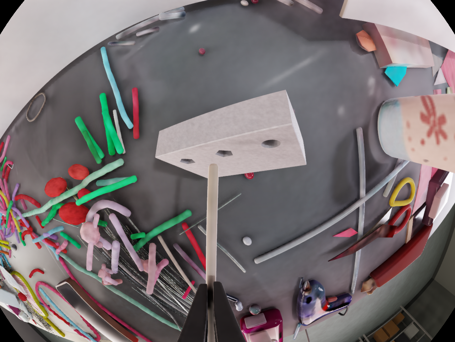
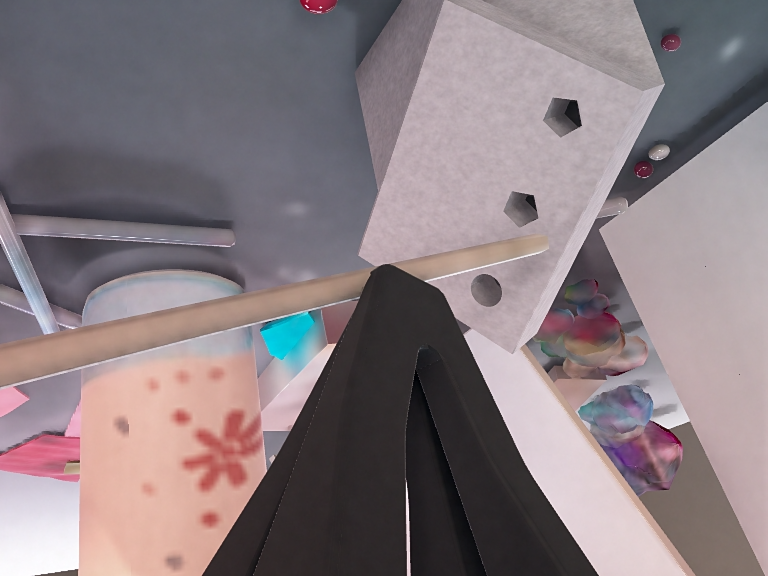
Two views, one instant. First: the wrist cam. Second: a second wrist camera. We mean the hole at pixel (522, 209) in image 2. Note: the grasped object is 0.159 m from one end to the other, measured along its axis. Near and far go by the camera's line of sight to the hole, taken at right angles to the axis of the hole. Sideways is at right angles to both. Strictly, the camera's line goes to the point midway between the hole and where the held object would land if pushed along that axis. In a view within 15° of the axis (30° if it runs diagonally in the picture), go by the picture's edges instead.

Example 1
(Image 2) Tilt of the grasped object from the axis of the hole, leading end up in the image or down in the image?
down
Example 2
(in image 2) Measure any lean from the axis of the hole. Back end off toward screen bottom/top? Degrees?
Toward screen top, 9°
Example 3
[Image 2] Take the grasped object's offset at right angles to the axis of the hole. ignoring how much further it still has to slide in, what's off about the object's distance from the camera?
it's too close
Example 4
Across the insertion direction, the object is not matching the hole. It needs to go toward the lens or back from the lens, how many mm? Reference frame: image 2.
Back from the lens, 4.7 mm.
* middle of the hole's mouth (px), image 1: [223, 153]
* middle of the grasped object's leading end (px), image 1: [213, 163]
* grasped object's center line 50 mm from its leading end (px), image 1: [210, 274]
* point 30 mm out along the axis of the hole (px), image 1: [222, 214]
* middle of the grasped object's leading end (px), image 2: [544, 243]
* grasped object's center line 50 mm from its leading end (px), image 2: [418, 272]
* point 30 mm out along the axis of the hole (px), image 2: [465, 240]
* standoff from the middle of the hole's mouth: 8.7 mm
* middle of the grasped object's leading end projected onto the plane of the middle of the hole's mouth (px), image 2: [558, 234]
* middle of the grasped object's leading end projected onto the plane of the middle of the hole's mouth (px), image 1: [214, 145]
